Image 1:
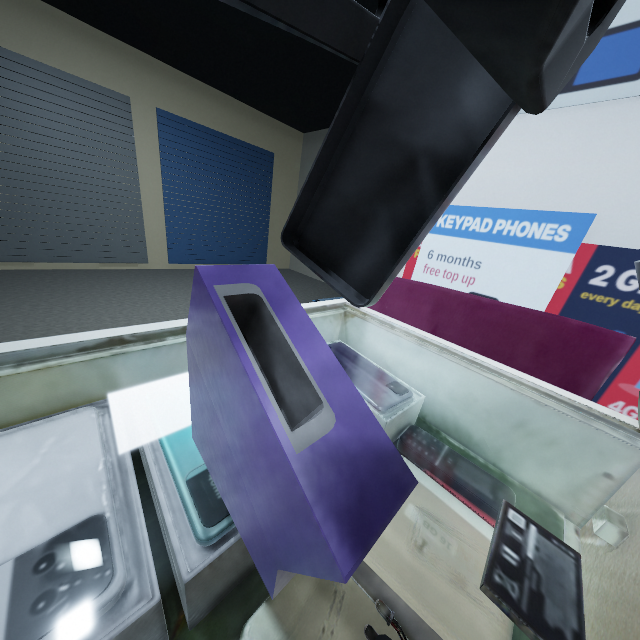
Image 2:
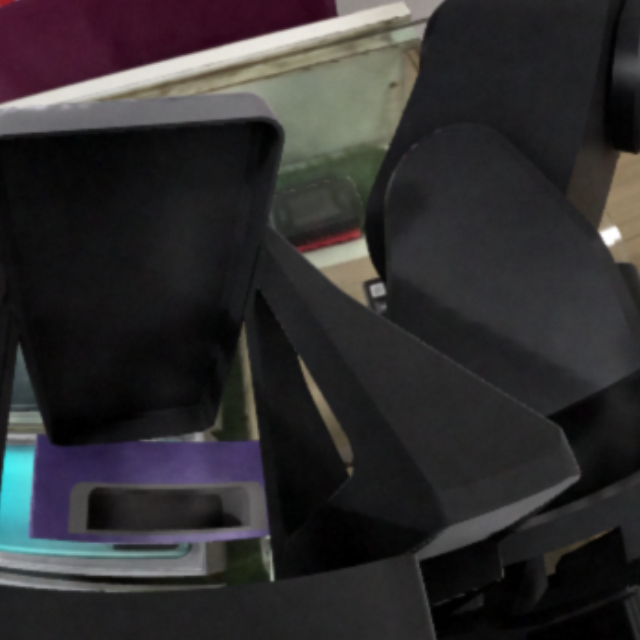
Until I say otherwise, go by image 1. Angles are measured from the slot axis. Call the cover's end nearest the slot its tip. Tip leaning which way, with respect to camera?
Toward the camera.

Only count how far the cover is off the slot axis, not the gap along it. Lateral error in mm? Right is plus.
1.6 mm

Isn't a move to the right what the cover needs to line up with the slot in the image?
No

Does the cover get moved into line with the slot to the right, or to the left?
left

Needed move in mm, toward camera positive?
29.6 mm

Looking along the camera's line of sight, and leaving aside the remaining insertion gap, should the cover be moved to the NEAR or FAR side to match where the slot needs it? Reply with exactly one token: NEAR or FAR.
NEAR
